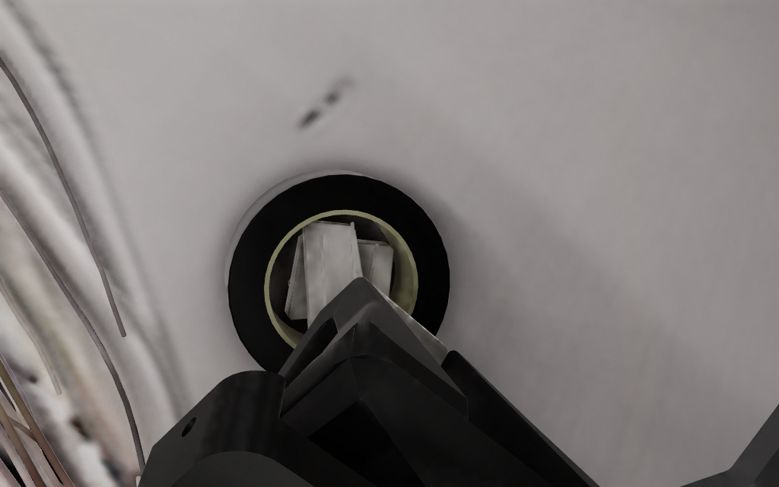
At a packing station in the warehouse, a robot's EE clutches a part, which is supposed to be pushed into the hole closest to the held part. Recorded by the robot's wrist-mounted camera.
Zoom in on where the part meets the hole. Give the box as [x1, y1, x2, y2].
[190, 117, 560, 487]
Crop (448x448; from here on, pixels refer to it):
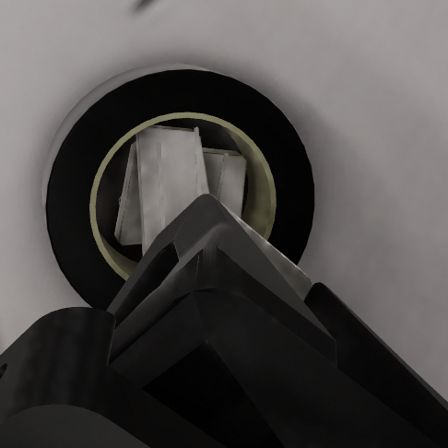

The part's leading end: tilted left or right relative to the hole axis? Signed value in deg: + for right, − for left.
-1.9

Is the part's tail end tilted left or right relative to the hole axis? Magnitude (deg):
Right, 1.9°

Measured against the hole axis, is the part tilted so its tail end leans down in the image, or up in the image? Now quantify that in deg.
Down, 2.5°

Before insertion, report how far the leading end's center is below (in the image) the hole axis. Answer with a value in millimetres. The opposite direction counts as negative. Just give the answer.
+11

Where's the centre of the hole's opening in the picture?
[185, 206]

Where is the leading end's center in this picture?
[229, 275]

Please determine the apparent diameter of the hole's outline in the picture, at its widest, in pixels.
178 px

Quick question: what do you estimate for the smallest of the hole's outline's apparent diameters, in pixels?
170 px

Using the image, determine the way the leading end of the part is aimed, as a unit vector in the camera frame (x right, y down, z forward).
[-0.26, -0.19, 0.95]

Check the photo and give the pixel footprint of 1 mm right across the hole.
4.7

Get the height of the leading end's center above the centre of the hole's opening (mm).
17 mm

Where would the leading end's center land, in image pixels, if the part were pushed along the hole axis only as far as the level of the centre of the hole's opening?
[211, 254]
